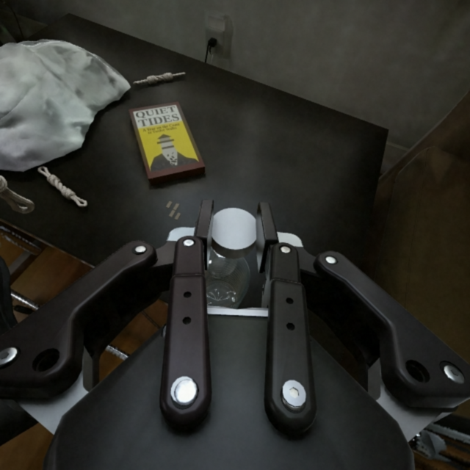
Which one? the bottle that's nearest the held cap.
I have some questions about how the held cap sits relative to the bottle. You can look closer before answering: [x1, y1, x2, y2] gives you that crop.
[180, 200, 290, 310]
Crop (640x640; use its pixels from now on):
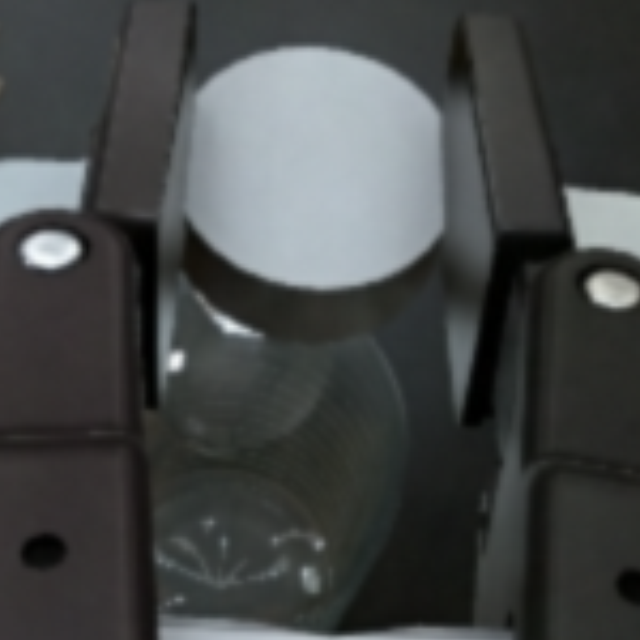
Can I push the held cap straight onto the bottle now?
No. Swing the held cap's tail end 7° closer to the camera, pivoting on its leading end. Shift the held cap 6.1 mm left and 0.5 mm farther from the camera. Then push it straight on.
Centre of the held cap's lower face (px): [305, 222]
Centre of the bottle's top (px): [241, 340]
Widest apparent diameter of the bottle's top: 186 px
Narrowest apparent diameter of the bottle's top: 175 px
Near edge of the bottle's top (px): [229, 430]
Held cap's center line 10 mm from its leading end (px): [314, 172]
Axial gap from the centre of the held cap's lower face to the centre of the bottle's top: 41.0 mm
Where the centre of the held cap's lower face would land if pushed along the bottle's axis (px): [285, 349]
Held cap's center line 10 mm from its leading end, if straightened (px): [312, 181]
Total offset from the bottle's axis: 6.1 mm
